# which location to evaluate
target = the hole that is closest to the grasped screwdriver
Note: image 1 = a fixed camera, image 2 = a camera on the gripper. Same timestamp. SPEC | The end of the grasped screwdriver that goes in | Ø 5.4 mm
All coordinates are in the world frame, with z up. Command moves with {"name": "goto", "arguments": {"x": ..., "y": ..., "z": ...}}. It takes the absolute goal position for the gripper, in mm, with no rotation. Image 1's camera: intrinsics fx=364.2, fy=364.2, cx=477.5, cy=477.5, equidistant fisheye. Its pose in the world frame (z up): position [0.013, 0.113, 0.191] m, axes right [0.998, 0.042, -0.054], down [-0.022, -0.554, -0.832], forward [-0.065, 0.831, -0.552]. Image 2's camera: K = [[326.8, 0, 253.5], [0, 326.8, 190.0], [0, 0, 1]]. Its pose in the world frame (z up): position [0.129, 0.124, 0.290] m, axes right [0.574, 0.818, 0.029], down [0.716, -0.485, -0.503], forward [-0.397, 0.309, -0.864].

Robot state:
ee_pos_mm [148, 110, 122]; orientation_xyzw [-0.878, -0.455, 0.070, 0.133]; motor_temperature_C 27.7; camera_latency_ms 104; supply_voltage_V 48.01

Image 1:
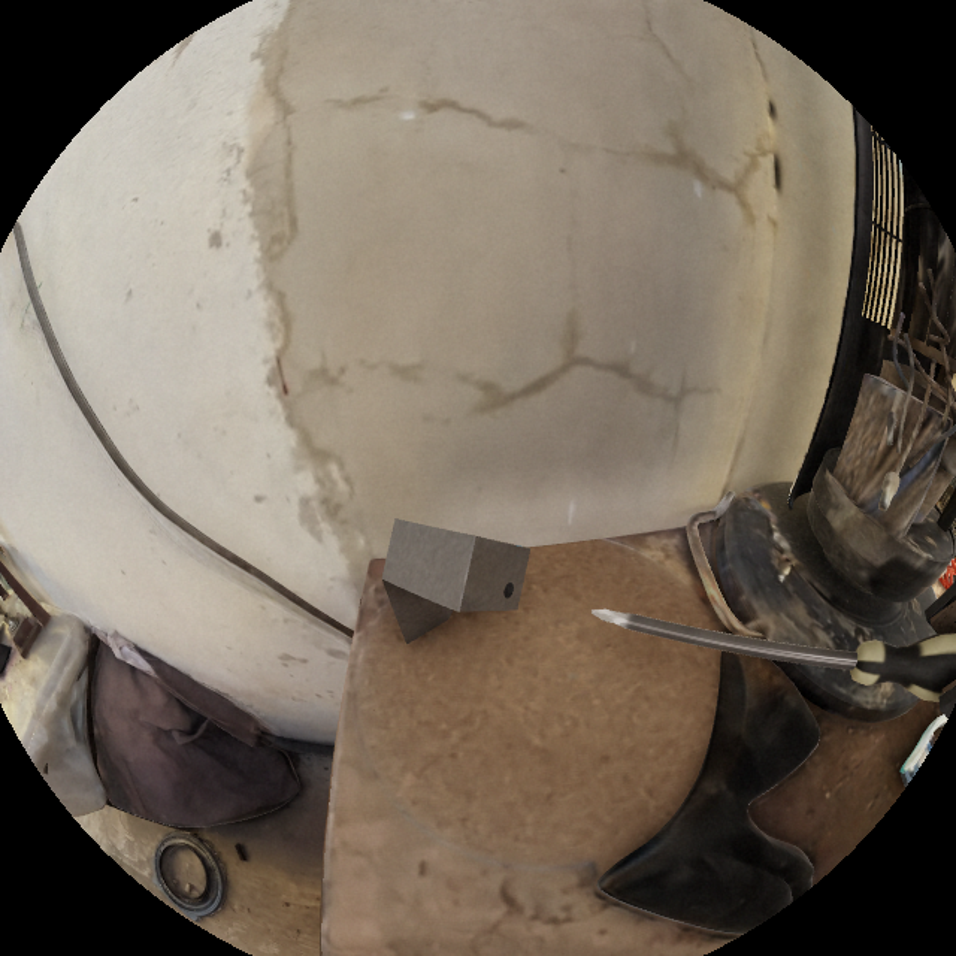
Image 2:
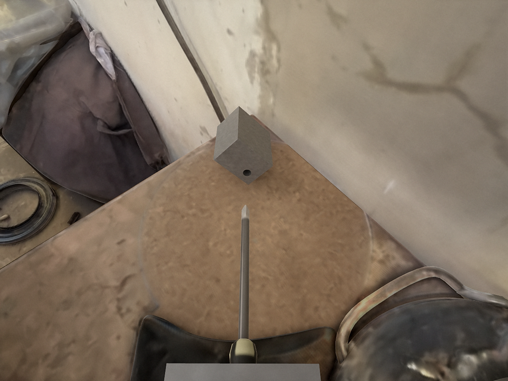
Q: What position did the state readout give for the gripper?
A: [148, 110, 122]
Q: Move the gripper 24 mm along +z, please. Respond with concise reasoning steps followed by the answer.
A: Now at [148, 110, 122]
Move by [0, 0, 24]
x: 148 + 0 = 148
y: 110 + 0 = 110
z: 122 + 24 = 146
=> {"name": "goto", "arguments": {"x": 148, "y": 110, "z": 146}}
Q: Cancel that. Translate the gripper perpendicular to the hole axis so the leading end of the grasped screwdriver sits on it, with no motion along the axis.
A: {"name": "goto", "arguments": {"x": 149, "y": 111, "z": 120}}
